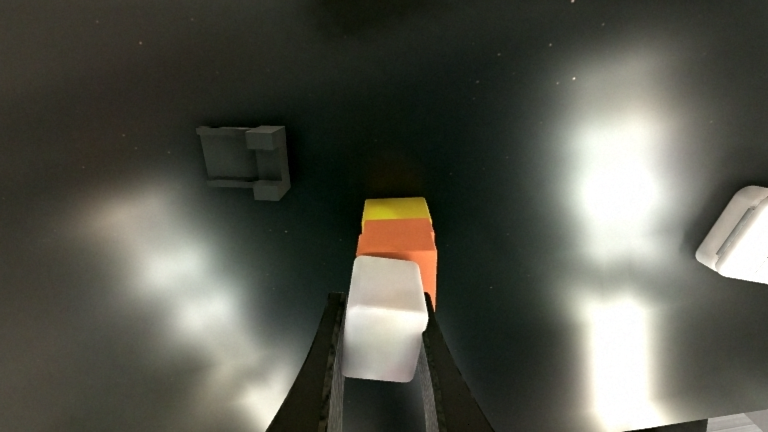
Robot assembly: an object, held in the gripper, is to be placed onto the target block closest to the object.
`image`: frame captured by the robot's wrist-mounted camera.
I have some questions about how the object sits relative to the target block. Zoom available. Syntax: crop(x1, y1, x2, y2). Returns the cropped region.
crop(300, 190, 520, 410)
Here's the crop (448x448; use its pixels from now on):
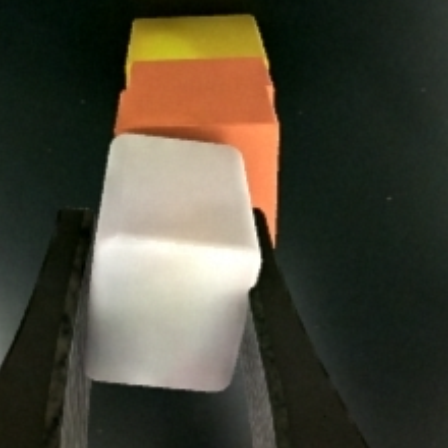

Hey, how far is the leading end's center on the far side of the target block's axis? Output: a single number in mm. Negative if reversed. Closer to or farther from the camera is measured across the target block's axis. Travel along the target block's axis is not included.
0

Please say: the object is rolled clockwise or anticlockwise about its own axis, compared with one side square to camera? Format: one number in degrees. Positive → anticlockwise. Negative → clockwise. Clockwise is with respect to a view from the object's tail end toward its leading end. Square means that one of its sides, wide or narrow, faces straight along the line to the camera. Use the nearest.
-7

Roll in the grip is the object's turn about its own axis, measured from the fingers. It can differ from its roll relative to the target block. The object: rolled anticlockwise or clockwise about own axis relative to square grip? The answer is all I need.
clockwise

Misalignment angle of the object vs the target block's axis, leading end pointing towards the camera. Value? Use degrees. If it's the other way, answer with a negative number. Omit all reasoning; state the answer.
0

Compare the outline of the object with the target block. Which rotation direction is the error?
Clockwise

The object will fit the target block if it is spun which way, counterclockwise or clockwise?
counterclockwise
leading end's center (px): (168, 202)
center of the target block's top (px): (198, 196)
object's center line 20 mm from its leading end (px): (167, 272)
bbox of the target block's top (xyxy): [113, 121, 280, 263]
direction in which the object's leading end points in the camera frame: [0.00, -0.41, 0.91]
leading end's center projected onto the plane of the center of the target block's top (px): (168, 195)
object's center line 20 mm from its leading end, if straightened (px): (166, 272)
